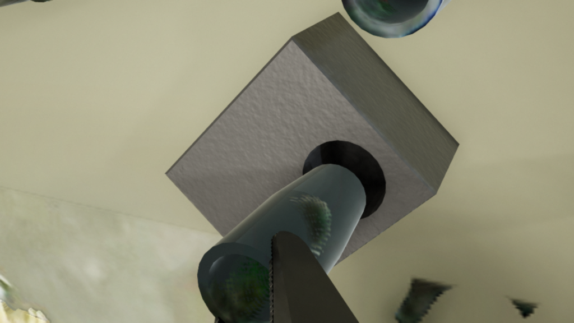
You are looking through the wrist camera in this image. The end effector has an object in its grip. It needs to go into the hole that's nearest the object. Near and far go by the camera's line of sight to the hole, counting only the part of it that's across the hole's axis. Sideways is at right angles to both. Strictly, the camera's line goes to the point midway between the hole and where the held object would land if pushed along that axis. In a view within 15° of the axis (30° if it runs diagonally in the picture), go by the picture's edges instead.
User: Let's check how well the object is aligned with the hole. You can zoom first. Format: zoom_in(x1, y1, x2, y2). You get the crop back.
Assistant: zoom_in(200, 93, 430, 323)
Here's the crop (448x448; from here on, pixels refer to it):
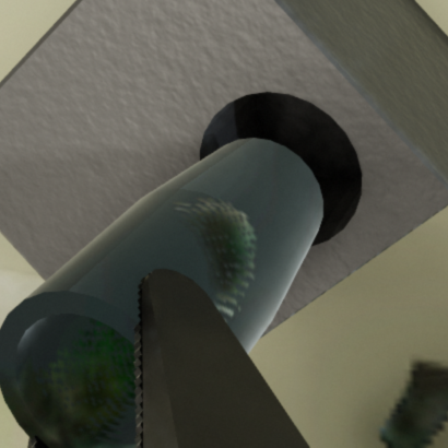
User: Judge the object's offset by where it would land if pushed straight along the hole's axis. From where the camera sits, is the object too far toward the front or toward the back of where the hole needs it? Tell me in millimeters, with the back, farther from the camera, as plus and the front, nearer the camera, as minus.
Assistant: +3.3 mm
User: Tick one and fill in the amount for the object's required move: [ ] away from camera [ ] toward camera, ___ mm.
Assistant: Toward camera, 3.3 mm
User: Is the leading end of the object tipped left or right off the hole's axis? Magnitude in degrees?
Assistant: Right, 2 deg
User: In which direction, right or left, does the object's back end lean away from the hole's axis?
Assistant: Left
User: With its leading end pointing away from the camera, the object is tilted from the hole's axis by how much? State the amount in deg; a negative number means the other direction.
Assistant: 0
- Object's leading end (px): (261, 198)
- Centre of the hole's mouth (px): (278, 172)
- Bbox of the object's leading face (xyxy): [201, 136, 324, 258]
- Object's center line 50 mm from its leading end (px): (96, 379)
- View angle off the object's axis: 33 deg
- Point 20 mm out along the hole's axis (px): (229, 233)
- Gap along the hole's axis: 3.2 mm
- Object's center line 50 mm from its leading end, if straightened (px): (108, 391)
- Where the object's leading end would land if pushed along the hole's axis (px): (268, 189)
